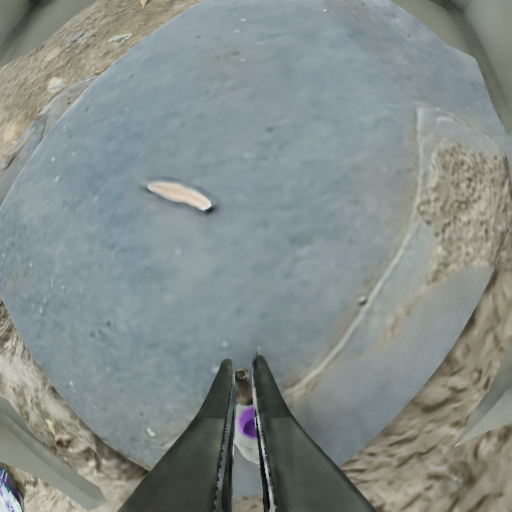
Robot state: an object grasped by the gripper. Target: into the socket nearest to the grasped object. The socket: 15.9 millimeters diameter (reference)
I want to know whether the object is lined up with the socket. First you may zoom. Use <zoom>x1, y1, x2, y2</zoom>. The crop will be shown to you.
<zoom>190, 340, 300, 450</zoom>
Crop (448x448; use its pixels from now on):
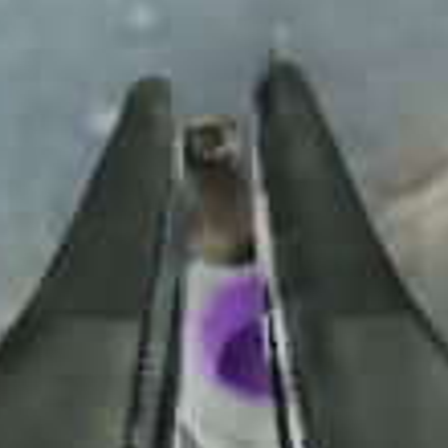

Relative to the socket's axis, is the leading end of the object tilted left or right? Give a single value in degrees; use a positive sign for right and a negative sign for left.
0

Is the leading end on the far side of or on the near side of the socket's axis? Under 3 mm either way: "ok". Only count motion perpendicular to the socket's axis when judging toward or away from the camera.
Far side

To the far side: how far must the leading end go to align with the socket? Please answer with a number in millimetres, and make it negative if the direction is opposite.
-8.3

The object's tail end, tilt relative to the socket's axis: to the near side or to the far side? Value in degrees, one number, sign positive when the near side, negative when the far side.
0

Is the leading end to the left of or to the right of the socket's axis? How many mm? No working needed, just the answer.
Left, 0.1 mm

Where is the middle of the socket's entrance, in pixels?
(268, 334)

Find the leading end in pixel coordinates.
(236, 235)

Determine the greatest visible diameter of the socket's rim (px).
136 px

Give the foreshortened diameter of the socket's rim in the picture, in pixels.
117 px

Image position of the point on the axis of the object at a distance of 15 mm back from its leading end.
(218, 171)

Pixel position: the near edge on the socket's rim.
(286, 392)

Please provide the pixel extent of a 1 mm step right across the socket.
8.6

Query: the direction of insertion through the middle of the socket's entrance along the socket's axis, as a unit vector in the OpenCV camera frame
[0.11, 0.84, 0.54]

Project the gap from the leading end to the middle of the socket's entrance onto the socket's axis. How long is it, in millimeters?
11.9 mm

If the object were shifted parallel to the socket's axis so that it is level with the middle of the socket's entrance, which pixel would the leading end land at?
(249, 277)

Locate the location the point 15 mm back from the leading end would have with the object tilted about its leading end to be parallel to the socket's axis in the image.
(217, 171)
